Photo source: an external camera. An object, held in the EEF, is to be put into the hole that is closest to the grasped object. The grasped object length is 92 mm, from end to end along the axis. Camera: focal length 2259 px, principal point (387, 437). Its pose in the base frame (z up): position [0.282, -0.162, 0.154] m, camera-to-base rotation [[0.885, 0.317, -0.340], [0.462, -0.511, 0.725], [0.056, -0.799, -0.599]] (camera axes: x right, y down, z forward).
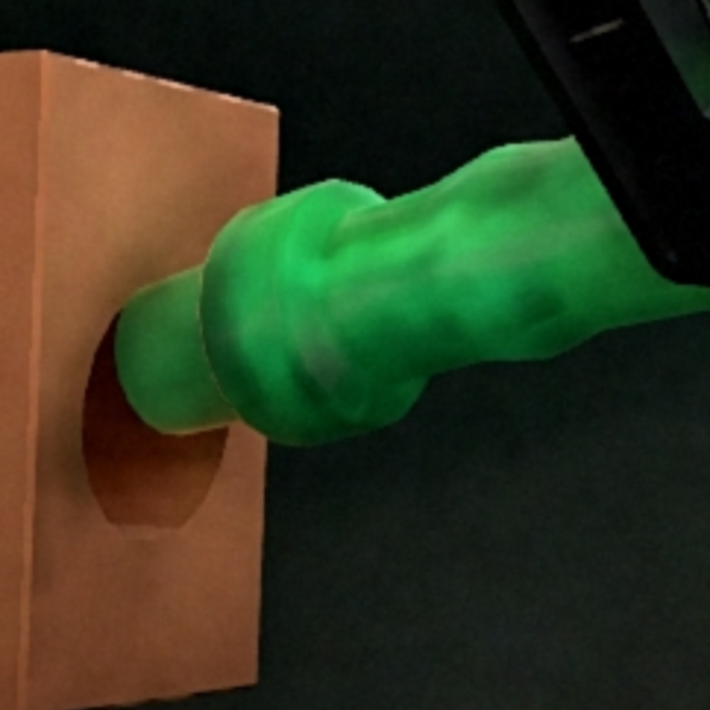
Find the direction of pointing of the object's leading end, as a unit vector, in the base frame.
[-0.82, 0.00, -0.57]
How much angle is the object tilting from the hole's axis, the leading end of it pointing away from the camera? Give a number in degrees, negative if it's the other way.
8
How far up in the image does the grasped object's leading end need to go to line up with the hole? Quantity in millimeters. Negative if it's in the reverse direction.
-4.0
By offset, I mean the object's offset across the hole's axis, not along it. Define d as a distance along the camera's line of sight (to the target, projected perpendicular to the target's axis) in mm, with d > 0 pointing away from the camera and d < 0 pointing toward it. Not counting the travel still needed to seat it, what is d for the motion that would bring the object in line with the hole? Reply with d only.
1.9
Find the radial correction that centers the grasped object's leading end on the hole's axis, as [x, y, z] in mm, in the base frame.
[1.4, -0.4, -4.1]
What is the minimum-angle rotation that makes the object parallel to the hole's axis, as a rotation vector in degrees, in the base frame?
[0, 16, 0]
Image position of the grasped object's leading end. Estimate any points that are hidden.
(162, 360)
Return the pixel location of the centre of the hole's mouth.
(160, 412)
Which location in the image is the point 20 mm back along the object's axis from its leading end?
(356, 298)
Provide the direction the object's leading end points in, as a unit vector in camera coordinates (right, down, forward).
[-0.76, 0.20, 0.62]
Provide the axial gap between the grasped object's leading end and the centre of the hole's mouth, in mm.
1.5
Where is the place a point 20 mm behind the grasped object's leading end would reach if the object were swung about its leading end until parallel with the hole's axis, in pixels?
(383, 366)
